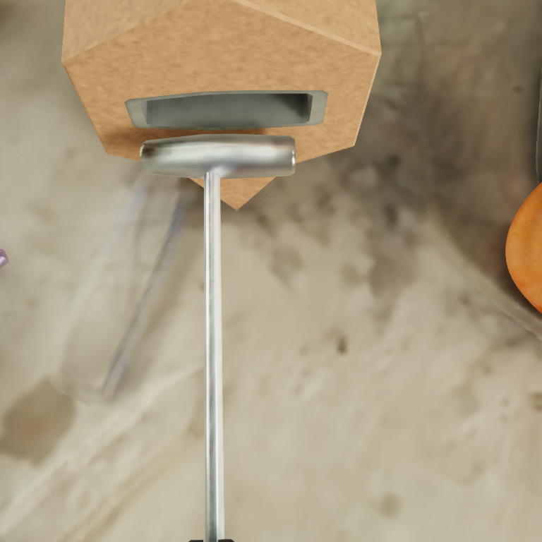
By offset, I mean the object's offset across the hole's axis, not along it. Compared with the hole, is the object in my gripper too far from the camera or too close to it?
It's too far from the camera.
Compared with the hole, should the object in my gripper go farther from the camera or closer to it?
It should go closer to the camera.
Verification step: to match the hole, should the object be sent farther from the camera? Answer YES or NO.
NO
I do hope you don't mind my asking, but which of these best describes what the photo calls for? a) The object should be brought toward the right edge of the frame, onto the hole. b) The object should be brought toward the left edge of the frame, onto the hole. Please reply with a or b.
a
